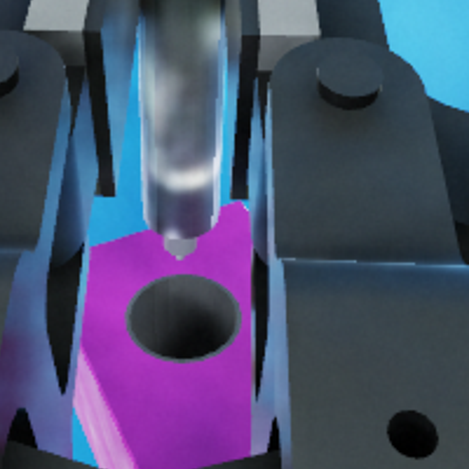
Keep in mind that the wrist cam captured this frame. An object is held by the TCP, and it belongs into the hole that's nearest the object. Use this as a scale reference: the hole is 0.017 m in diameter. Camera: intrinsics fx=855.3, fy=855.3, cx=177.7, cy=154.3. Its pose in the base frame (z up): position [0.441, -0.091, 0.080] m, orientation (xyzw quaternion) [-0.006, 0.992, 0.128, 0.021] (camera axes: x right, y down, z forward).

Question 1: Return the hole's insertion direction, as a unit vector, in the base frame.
[0.00, 0.92, -0.39]
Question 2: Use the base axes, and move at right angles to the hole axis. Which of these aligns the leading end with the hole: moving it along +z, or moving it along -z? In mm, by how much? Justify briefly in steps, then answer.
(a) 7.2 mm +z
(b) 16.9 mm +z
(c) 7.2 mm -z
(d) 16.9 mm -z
Move right ≈ 0.4 mm, along [-1.00, -0.02, -0.04]
Move farther from the camera ≈ -7.8 mm, along [0.05, -0.39, -0.92]
z: 0.4 × -0.04 + -7.8 × -0.92 = 7.2 mm
Answer: a
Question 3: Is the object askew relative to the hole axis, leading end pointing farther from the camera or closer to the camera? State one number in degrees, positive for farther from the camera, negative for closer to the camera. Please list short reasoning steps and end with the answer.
If it were straight, the object would be seen about 45° from end-on
It's seen about 44° from end-on
Its tail end leans 45 - 44 = 1° closer to the camera, so its leading end points farther from the camera
Answer: +1
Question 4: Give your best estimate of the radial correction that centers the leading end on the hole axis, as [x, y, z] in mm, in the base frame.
[-0.8, 3.0, 7.2]
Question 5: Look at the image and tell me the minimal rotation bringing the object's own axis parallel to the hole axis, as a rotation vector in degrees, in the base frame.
[1, 0, 1]
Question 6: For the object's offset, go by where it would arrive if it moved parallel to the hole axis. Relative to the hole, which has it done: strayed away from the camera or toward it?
away
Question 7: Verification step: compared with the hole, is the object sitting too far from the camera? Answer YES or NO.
YES
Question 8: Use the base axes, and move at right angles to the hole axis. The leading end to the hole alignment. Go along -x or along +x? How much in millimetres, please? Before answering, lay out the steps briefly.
Move right ≈ 0.4 mm, along [-1.00, -0.02, -0.04]
Move farther from the camera ≈ -7.8 mm, along [0.05, -0.39, -0.92]
x: 0.4 × -1.0 + -7.8 × 0.05 = -0.8 mm
Answer: 0.8 mm -x
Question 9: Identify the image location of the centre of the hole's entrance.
[183, 316]
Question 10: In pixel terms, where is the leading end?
[180, 258]
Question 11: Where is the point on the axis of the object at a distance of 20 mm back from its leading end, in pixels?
[181, 163]
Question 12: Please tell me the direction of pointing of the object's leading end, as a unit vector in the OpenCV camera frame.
[0.00, 0.78, 0.63]
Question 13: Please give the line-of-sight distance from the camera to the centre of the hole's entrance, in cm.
13.8 cm
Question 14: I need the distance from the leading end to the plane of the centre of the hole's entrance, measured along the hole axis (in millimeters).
5.0
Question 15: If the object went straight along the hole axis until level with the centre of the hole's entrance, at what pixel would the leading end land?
[180, 280]
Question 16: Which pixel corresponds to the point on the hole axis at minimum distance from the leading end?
[183, 294]
